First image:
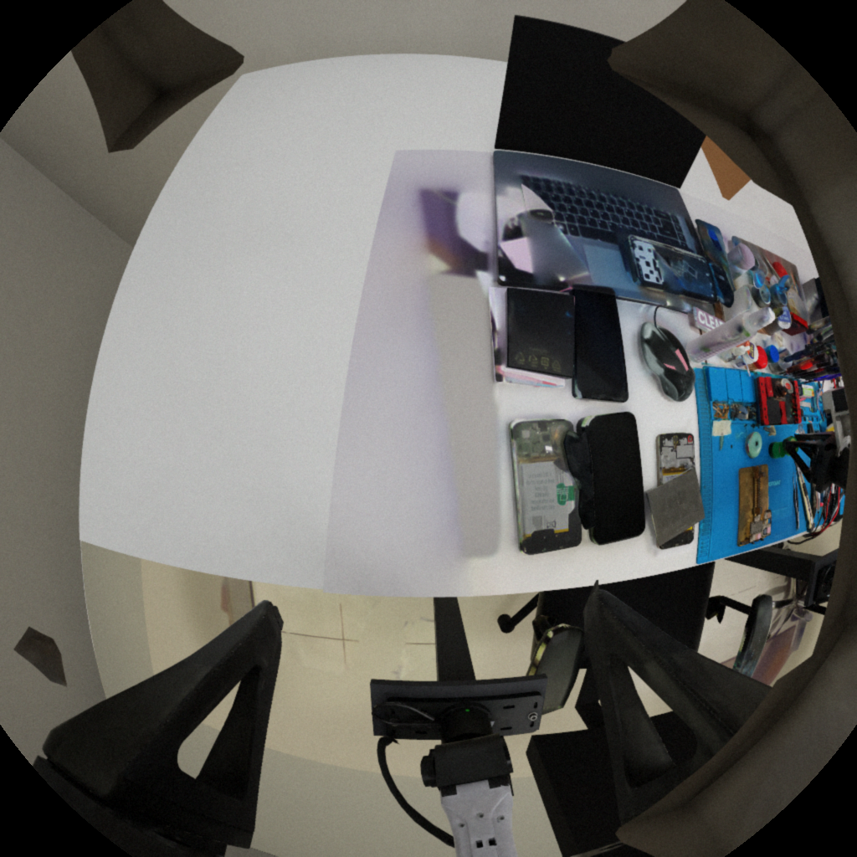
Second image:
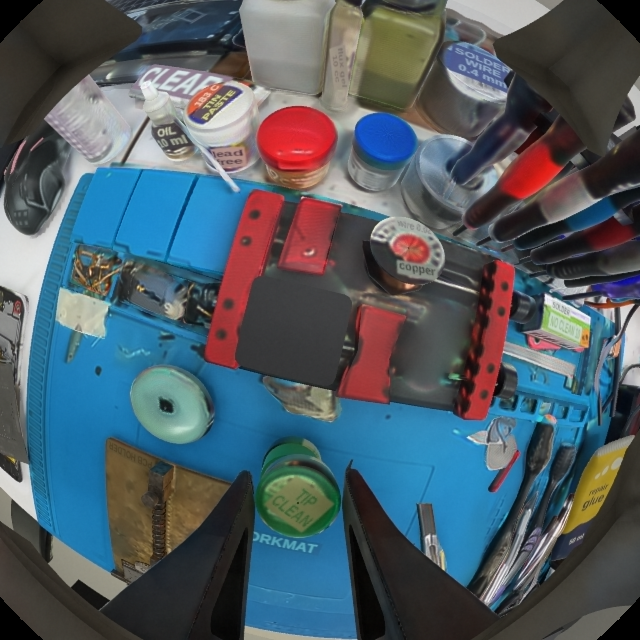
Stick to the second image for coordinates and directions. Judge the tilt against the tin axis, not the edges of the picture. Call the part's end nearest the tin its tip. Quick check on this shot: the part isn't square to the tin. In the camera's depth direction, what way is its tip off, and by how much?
Away from the camera, 14°

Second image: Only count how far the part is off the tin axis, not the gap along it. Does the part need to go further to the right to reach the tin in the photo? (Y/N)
N

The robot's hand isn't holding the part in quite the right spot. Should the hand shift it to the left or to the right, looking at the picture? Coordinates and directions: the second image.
It should shift it to the left.

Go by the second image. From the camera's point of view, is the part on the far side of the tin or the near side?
The near side
